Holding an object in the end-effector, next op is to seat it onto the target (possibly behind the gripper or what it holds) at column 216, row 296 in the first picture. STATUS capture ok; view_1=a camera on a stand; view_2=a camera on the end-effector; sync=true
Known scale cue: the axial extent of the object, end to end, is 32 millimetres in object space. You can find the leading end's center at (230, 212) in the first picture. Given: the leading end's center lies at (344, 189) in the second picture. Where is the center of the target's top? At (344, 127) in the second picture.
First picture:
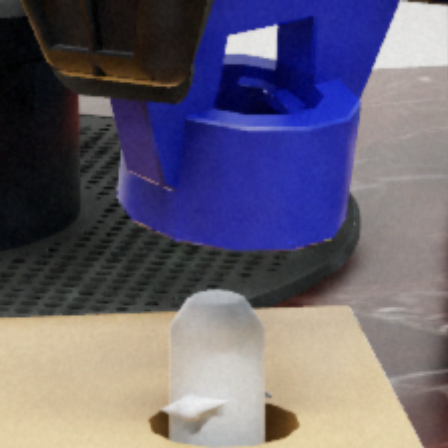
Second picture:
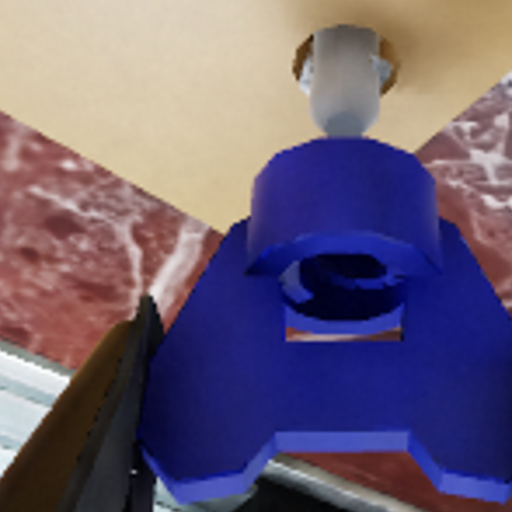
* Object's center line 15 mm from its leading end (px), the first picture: (248, 61)
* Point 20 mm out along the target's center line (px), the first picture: (215, 91)
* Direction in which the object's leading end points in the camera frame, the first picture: [-0.08, 0.90, 0.43]
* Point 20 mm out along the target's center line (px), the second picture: (342, 259)
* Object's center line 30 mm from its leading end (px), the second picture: (342, 470)
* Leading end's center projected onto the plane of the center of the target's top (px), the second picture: (344, 137)
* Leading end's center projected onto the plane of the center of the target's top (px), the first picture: (230, 300)
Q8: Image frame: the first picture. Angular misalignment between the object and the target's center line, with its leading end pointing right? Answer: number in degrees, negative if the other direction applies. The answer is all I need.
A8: -6.4
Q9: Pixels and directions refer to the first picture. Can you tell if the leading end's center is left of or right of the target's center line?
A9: Right
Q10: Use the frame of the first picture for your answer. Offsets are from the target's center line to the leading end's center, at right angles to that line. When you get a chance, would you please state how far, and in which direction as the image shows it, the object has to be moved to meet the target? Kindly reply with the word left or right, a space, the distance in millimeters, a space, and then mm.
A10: left 1.4 mm
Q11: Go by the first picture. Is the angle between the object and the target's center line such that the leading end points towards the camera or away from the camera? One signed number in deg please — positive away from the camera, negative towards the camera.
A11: +5.7
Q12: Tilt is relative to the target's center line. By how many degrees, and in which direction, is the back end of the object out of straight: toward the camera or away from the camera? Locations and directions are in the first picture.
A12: 5.7°, toward the camera
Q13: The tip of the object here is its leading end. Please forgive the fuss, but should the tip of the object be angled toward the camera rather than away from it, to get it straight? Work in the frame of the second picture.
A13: No
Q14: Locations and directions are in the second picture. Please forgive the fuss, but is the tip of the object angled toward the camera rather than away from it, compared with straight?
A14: Yes
